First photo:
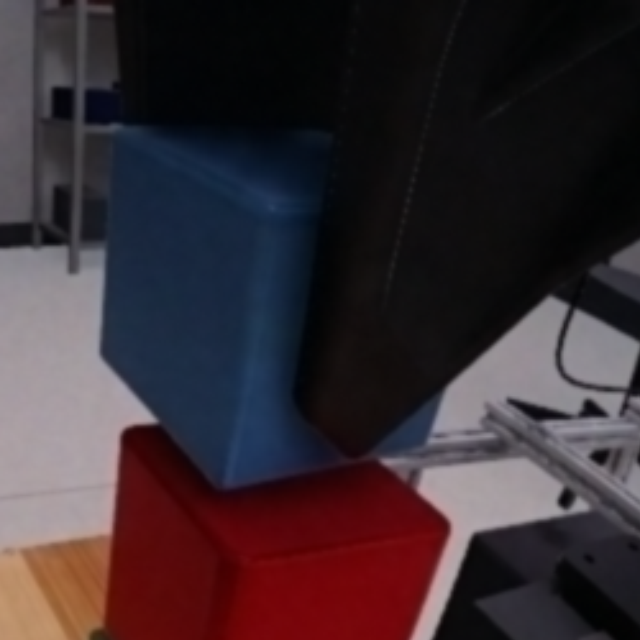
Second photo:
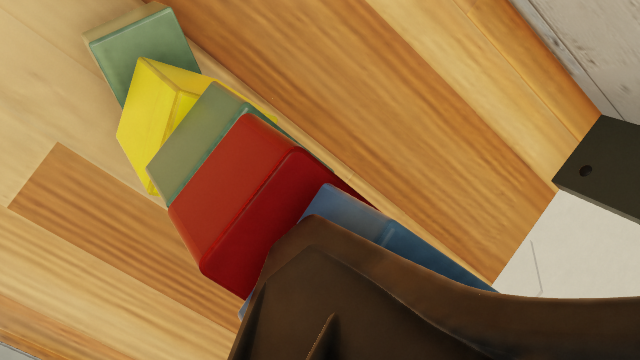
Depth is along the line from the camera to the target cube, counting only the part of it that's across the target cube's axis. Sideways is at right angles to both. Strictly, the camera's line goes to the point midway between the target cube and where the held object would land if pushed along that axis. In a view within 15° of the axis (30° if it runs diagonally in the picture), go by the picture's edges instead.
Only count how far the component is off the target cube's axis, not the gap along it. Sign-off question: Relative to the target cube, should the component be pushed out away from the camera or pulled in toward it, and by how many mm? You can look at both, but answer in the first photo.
In toward the camera, 7.7 mm

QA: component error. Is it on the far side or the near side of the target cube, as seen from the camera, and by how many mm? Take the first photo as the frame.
Far side, 7.7 mm

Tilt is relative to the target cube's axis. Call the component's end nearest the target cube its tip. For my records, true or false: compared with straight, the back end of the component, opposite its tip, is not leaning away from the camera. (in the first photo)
True

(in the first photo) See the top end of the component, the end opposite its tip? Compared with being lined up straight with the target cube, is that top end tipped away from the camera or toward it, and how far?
Toward the camera, 7.6 degrees.

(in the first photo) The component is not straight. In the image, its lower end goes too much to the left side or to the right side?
left

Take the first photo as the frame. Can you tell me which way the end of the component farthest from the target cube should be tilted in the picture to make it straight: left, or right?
Left

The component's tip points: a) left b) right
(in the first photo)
a

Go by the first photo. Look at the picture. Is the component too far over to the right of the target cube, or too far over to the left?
left

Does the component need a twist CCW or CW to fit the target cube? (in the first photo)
It needs a 3.6° twist CW.

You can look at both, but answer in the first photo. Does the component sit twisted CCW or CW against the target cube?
It sits twisted 3.6° CCW.
